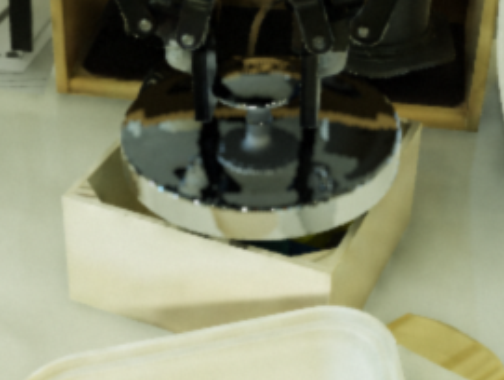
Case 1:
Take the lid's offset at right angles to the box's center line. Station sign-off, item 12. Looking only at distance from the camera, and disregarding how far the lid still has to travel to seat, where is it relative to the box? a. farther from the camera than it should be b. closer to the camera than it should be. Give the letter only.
b
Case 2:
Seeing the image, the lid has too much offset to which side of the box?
The right
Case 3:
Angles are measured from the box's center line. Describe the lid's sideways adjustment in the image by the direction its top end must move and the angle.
Right, 3°
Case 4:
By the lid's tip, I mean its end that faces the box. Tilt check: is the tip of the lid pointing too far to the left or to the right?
right
